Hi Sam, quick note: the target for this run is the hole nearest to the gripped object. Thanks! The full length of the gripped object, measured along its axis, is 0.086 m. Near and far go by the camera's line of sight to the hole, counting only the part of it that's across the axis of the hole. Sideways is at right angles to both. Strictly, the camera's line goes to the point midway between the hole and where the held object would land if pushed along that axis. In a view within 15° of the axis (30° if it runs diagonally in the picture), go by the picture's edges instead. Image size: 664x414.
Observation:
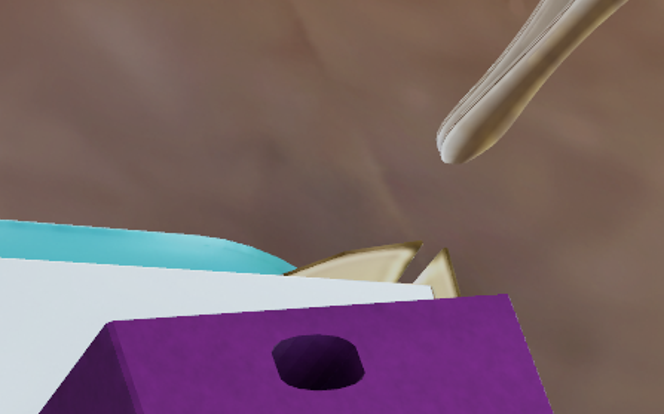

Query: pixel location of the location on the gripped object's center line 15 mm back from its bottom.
[529, 60]
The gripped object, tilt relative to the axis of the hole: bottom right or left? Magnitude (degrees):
1° left
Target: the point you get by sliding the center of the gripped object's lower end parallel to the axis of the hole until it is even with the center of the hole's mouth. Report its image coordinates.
[283, 362]
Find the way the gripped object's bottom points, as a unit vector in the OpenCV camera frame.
[-0.47, 0.52, 0.71]
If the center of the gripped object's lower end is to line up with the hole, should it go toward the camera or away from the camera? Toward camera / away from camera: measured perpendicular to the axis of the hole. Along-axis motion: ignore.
away
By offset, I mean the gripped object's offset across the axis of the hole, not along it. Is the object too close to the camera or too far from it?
Too close
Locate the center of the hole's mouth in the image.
[318, 362]
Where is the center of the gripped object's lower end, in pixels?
[452, 153]
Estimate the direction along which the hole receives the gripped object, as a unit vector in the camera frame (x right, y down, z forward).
[-0.45, 0.52, 0.72]
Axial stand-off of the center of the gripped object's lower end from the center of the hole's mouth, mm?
37.3 mm
